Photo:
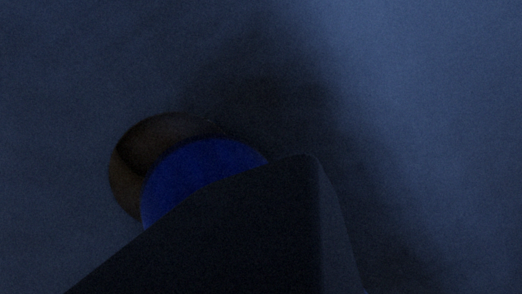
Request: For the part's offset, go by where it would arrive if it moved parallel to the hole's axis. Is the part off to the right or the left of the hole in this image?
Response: The right
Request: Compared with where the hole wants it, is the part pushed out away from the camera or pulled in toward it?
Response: Pulled in
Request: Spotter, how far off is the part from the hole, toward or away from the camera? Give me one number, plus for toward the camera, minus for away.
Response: +1 mm
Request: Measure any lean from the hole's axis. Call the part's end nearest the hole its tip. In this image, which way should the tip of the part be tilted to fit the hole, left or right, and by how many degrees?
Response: Right, 7 degrees
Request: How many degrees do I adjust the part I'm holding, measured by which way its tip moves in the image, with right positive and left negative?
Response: 7°
